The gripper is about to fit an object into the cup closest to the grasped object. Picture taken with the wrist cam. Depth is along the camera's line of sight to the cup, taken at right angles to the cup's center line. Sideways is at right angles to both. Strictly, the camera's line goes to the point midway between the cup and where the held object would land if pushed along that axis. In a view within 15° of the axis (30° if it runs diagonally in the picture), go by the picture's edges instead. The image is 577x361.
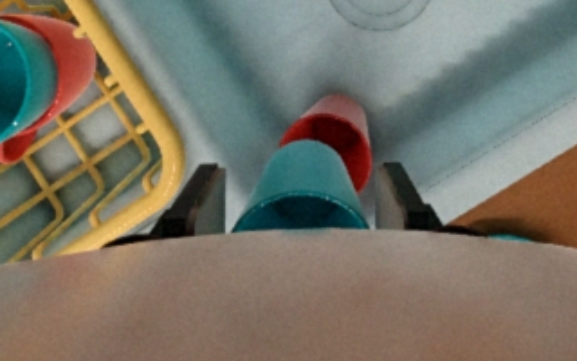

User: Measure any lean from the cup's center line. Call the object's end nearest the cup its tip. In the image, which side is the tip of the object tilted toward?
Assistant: Left
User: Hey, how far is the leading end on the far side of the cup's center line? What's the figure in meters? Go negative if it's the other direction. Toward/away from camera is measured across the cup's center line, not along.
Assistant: -0.0056
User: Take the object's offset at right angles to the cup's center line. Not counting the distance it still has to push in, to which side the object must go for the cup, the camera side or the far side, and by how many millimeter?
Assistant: To the far side, 5.6 mm.
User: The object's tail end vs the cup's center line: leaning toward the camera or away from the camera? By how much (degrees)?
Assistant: toward, 3.2 degrees
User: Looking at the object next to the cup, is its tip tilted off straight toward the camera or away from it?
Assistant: Its tip is tilted off away from the camera.
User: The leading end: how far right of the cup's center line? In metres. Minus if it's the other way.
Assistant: -0.0040
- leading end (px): [305, 181]
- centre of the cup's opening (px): [324, 160]
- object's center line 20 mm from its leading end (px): [304, 207]
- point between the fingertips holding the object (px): [301, 217]
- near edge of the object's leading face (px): [320, 141]
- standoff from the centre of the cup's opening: 0.0361 m
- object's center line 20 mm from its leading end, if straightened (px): [294, 207]
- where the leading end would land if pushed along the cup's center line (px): [320, 145]
